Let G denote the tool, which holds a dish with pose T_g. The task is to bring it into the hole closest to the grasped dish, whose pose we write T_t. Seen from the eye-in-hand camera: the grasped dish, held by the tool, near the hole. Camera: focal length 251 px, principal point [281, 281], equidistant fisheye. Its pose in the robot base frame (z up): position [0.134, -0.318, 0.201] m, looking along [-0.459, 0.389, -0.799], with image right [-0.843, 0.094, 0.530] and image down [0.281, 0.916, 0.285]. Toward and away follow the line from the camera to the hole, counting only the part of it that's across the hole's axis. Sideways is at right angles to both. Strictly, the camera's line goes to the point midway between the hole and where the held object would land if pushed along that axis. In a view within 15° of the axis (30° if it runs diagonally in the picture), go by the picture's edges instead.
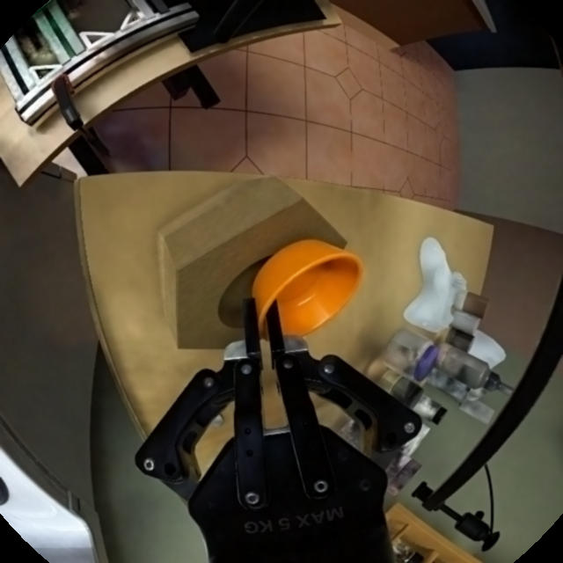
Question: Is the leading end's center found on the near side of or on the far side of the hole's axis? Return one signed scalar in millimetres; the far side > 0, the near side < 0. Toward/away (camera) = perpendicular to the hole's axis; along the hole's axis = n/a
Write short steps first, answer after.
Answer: Leading end at [292, 275], hole at [266, 294]
Gap along the axis ≈ 3.2 mm
Pushed straight in, it lands at [289, 271]
Its miss has a component of 3.4 px to the near side
Scale that way ≈ 0.76 px/mm
Offset = 3.4 / 0.76 = 4.5 mm
So: -4.5
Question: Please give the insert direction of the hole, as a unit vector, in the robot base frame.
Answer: [0.02, -0.46, -0.89]
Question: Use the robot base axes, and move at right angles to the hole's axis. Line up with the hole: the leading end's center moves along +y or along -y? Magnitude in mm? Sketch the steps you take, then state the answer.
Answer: Move right ≈ -21.6 mm, along [-0.84, -0.48, 0.23]
Move to the far side ≈ 4.5 mm, along [-0.54, 0.74, -0.40]
y: -21.6 × -0.48 + 4.5 × 0.74 = 13.7 mm
So: +y, 13.7 mm
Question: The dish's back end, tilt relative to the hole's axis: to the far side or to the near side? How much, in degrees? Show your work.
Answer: If it were straight, the dish would be seen about 59° from end-on
It's seen about 56° from end-on
Its back end leans 59 - 56 = 3° to the near side, so its leading end points to the far side
So: near side, 3°
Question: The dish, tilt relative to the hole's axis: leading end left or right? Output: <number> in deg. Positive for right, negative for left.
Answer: +2
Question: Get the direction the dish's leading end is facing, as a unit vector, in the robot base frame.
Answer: [-0.03, -0.44, -0.90]
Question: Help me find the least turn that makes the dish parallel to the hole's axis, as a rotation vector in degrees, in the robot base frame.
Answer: [-2, -3, 2]
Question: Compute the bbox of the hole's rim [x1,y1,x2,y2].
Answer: [218, 251, 309, 328]
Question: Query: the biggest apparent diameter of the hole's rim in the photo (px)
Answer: 106 px
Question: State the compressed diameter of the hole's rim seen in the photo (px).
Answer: 55 px
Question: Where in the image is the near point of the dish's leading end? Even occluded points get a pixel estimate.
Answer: [276, 250]
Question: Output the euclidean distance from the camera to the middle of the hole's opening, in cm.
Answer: 17.4 cm
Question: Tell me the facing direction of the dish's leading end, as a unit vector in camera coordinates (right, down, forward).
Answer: [-0.49, -0.67, 0.56]
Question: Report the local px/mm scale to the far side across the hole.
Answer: 0.7
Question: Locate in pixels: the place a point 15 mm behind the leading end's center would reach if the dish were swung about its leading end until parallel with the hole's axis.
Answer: [305, 290]
